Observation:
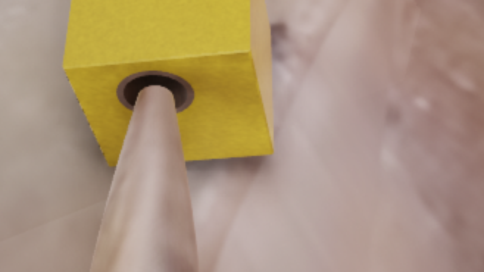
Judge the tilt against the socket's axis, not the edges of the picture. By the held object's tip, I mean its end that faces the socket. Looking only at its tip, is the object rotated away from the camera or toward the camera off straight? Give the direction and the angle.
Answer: Away from the camera, 9°
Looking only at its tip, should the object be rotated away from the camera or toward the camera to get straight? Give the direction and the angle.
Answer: Toward the camera, 9°
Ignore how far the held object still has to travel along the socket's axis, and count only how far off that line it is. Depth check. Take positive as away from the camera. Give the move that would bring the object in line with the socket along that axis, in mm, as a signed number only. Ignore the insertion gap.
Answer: +9.7
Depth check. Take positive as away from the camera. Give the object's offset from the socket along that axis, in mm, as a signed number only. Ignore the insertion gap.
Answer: -9.7
